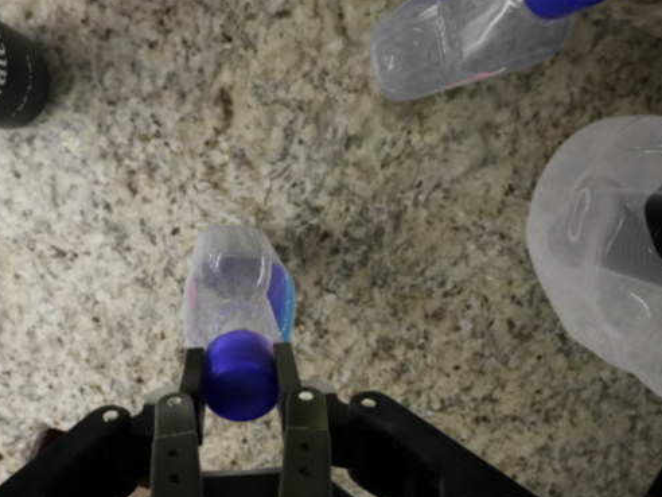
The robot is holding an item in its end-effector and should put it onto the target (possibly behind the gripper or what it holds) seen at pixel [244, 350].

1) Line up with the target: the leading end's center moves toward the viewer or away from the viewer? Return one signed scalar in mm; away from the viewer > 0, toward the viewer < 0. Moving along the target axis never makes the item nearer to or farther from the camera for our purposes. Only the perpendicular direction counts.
3
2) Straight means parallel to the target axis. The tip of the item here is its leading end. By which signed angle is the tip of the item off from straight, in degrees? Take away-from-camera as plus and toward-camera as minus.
-13°
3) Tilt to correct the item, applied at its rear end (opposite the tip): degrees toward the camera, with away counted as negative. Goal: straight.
13°
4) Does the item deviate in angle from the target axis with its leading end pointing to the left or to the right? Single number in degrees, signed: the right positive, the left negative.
2
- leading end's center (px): x=240, y=359
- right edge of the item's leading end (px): x=276, y=356
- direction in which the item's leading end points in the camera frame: [-0.03, -0.44, 0.90]
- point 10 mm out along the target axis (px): x=246, y=360
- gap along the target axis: 15 mm
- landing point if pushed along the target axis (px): x=238, y=345
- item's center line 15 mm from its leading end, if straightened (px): x=242, y=376
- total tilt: 14°
